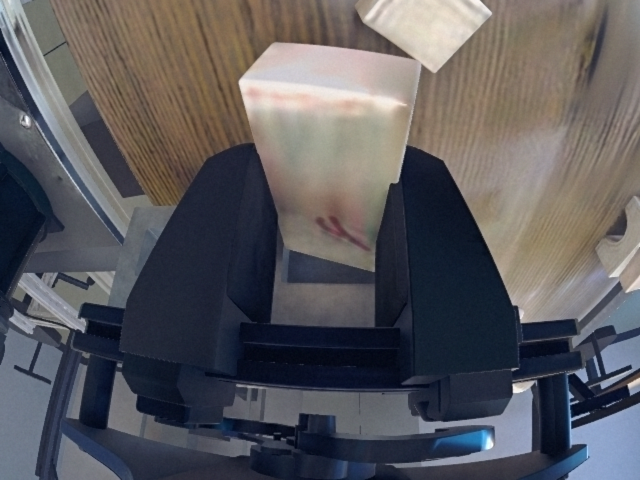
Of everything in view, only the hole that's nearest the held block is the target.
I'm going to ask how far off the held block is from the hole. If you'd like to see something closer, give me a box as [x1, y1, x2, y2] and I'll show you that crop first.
[160, 30, 460, 330]
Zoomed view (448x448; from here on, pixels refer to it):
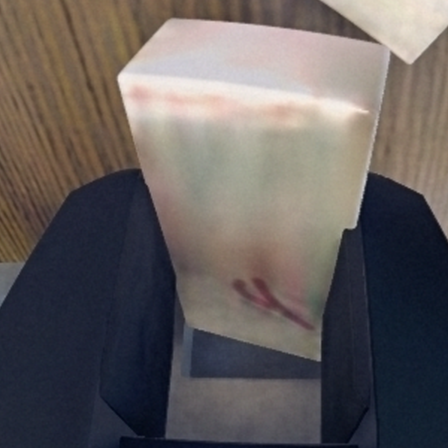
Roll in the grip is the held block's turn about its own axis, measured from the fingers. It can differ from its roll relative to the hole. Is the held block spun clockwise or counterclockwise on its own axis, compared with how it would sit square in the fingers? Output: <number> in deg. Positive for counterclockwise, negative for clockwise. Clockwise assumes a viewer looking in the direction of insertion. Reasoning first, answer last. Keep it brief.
Across its leading end, its midline runs from (198, 297) to (331, 331)
Square in the fingers, that would run from (194, 312) to (332, 315)
So it's rolled about 15° clockwise
Answer: -15
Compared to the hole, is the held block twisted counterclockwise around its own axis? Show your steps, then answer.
Across its leading end, its midline runs from (198, 297) to (331, 331)
Matched to the hole, that would run from (194, 313) to (332, 313)
So it's rolled about 16° clockwise
Answer: No
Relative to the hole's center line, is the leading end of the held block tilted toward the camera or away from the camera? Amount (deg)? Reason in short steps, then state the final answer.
Leading end at (263, 313)
50 mm back along its center line: (260, 116)
If it were straight, that would be at (267, 124)
The difference has a component of 7.6 px away from the camera
At about 5.06 px/mm, that's 7.6 / 5.06 = 1.5 mm
Its back end leans asin(1.5 / 50) = 2° that way, so its leading end points toward the camera
Answer: Toward, 2°
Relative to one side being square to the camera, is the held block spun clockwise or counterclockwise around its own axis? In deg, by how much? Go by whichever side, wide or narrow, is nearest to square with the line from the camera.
Clockwise, 17°
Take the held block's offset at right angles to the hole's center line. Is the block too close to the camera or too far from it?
Too far
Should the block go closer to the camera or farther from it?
Closer
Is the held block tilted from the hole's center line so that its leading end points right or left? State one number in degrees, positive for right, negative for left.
1
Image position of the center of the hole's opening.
(262, 335)
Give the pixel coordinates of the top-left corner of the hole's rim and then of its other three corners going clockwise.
(186, 295), (337, 297), (343, 379), (180, 377)
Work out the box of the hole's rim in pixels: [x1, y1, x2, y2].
[180, 295, 343, 379]
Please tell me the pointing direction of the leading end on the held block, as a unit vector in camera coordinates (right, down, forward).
[0.05, 0.49, 0.87]
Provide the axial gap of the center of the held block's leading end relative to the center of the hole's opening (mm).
2.2 mm
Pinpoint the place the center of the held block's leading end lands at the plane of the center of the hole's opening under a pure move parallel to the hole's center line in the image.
(263, 318)
